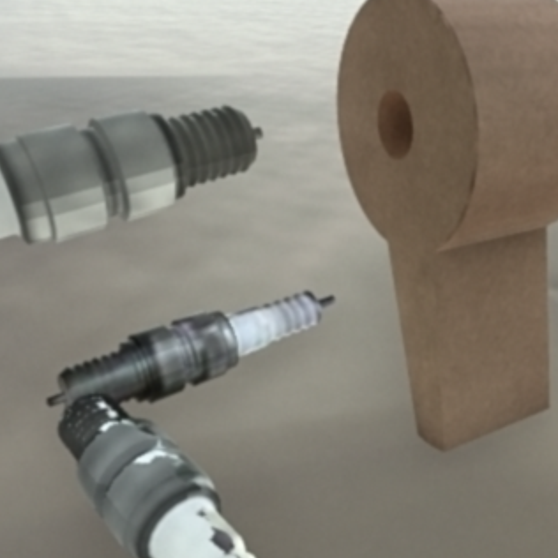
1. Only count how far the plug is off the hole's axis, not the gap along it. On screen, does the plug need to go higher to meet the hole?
No
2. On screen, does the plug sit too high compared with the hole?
Yes
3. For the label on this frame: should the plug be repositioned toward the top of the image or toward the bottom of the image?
Bottom
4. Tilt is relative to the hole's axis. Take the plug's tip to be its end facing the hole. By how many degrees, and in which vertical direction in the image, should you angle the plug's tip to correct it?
8° down
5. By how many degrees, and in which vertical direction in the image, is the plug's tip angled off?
8° up
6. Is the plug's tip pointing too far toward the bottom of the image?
No
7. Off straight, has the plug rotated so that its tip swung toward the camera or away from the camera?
Away from the camera
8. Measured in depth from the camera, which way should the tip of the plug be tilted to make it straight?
Toward the camera
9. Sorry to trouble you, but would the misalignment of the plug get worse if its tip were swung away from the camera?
Yes
